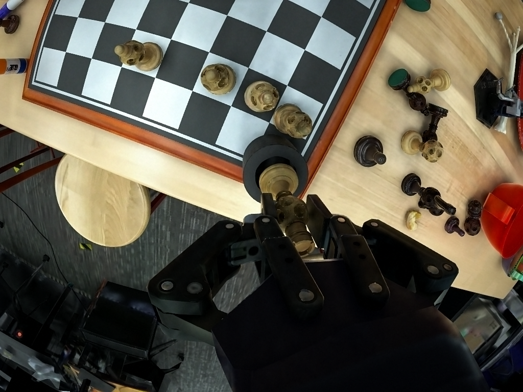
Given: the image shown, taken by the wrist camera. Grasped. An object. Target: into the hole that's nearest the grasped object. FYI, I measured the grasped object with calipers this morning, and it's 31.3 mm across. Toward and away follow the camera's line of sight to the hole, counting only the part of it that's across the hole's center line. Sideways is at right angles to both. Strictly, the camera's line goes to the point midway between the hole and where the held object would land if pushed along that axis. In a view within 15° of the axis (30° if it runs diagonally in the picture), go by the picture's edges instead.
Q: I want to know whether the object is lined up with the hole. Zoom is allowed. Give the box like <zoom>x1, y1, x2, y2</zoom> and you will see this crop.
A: <zoom>200, 110, 360, 270</zoom>
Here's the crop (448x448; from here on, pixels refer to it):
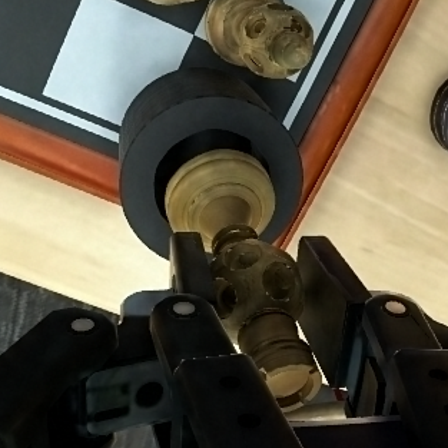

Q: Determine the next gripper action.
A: Swing the object's back end 13° nearer to the camera, pivoting on its leading end. Then push it straight in.

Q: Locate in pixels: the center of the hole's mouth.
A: (213, 186)

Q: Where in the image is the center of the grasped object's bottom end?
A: (217, 193)

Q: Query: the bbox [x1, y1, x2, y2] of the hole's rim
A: [153, 128, 270, 240]

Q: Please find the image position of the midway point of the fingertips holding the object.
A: (246, 266)

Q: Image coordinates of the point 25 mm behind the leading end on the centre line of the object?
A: (236, 245)

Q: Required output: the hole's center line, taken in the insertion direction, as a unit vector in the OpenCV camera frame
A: [-0.08, -0.42, 0.90]

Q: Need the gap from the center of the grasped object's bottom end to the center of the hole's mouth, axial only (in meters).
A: 0.006 m

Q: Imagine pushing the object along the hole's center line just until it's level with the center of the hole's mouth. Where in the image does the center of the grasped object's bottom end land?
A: (214, 186)
